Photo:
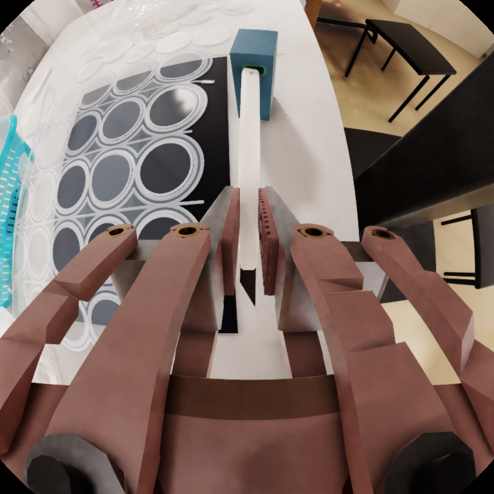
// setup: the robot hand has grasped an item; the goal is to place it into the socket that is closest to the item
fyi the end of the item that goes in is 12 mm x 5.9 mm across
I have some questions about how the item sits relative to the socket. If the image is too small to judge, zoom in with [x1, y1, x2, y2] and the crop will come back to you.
[180, 30, 280, 130]
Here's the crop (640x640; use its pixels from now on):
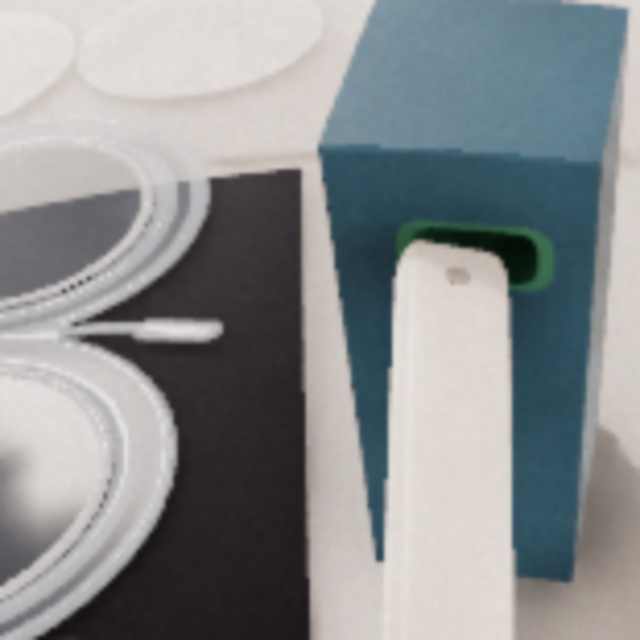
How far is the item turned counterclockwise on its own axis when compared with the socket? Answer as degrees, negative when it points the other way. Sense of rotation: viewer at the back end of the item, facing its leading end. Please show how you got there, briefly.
Across its leading end, its midline runs from [404, 248] to [499, 264]
Matched to the socket, that would run from [403, 257] to [500, 256]
So it's rolled about 15° clockwise
Answer: -15
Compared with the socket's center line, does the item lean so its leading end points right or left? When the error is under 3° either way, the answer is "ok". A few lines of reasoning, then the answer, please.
Leading end at [451, 256]
50 mm back along its center line: [448, 585]
If it were straight, that would be at [371, 588]
The difference has a component of 74.2 px right
At about 10.66 px/mm, that's 74.2 / 10.66 = 7.0 mm
Its back end leans asin(7.0 / 50) = 8° that way, so its leading end points left
Answer: left
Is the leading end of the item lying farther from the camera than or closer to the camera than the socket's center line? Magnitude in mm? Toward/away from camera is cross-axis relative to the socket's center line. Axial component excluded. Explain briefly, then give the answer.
Leading end at [451, 256], socket at [474, 256]
Gap along the axis ≈ 3.5 mm
Pushed straight in, it lands at [456, 238]
Its miss has a component of 13.7 px closer to the camera
Scale that way ≈ 6.05 px/mm
Offset = 13.7 / 6.05 = 2.3 mm
Answer: closer, 2.3 mm
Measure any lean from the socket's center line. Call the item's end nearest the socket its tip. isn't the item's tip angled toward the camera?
no
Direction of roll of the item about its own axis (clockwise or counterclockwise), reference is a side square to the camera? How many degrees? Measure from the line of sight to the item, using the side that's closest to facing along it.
clockwise, 13°
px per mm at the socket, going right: 8.9
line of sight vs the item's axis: 40°
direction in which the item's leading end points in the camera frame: [0.01, -1.00, 0.09]
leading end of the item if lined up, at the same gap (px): [470, 274]
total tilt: 8°
